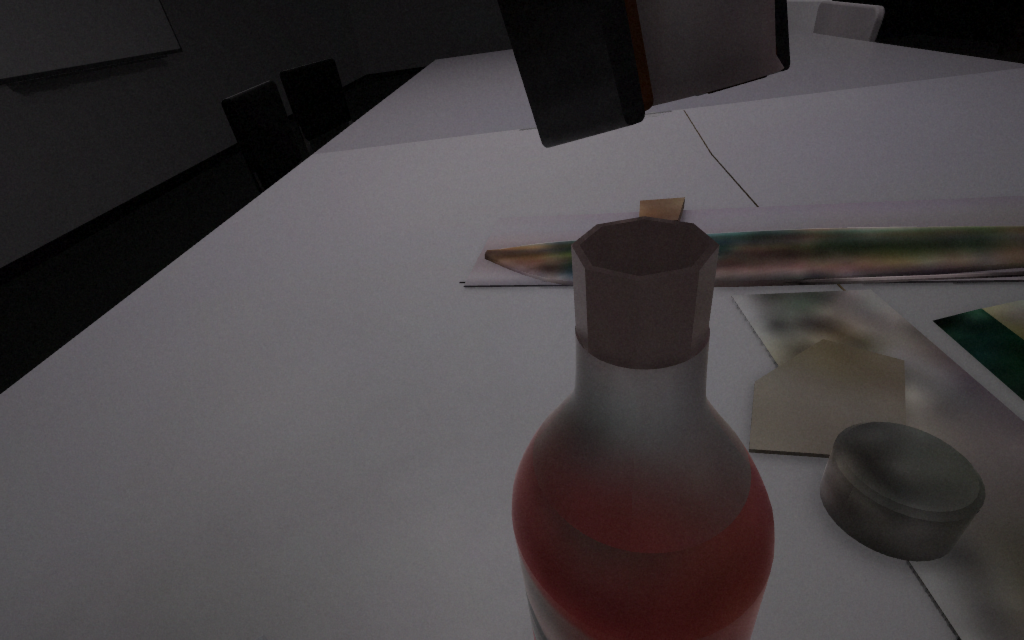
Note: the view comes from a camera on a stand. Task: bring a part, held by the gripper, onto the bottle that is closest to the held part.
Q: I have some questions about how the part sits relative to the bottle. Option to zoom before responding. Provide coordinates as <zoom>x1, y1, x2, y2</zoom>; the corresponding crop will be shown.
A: <zoom>380, 0, 870, 490</zoom>
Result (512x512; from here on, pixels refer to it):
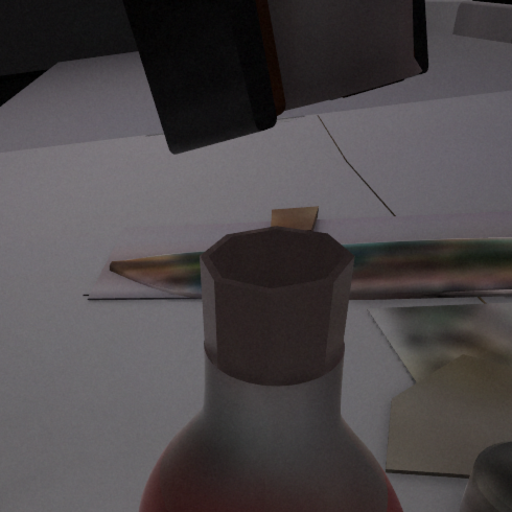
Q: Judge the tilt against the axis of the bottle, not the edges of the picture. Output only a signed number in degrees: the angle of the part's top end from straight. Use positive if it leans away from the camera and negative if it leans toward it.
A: 8
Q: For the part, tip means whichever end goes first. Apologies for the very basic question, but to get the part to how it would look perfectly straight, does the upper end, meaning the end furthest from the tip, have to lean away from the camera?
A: No
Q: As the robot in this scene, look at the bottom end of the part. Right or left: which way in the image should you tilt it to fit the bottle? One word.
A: left
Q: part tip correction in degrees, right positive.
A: -9
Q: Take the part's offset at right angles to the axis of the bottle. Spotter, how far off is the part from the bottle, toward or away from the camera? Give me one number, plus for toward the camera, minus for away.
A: -6.7 mm
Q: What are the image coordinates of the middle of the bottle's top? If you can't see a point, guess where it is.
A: (274, 255)
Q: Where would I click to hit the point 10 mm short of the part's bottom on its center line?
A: (292, 23)
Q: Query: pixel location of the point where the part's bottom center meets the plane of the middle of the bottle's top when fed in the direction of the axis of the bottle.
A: (292, 238)
